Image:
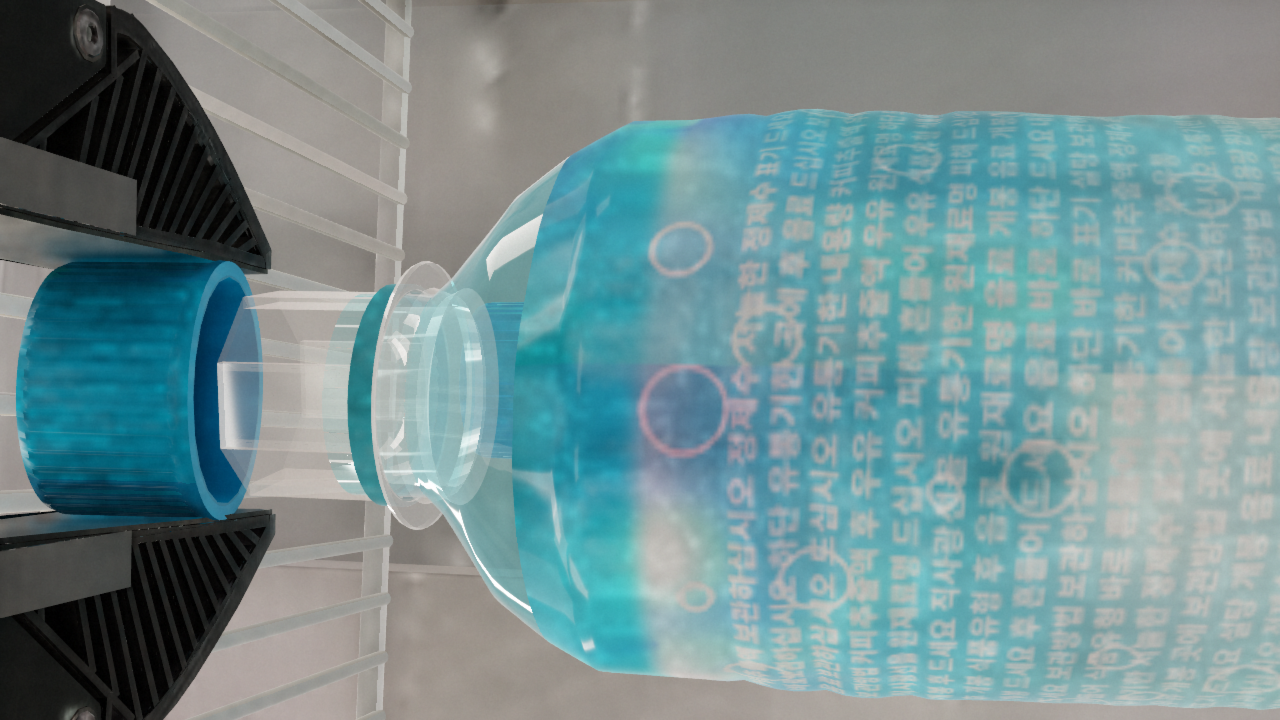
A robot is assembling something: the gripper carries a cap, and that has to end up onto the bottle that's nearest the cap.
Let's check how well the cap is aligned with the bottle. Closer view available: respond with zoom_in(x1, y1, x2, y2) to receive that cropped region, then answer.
zoom_in(20, 230, 410, 620)
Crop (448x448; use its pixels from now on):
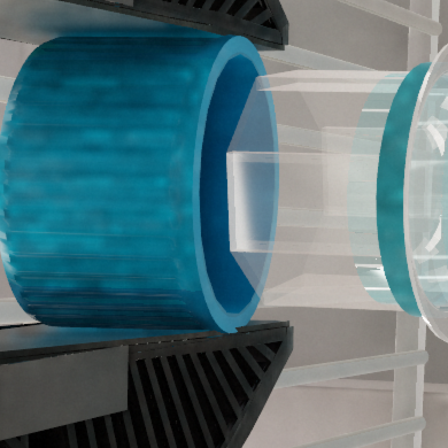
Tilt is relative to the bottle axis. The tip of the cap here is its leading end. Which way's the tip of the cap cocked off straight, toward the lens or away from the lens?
Away
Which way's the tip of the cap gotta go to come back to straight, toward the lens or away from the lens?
Toward
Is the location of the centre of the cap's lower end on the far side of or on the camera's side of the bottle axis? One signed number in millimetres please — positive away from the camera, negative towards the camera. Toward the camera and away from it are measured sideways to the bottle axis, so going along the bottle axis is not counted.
-3.5
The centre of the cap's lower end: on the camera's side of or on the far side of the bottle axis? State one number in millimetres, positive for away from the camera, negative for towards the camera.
-3.5
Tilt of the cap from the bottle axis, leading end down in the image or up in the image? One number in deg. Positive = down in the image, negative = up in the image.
-1
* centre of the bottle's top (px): (280,185)
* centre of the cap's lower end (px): (241,184)
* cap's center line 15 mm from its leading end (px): (99,182)
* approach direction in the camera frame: [0.98, 0.02, -0.19]
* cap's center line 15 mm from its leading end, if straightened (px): (112,181)
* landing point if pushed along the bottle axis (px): (265,185)
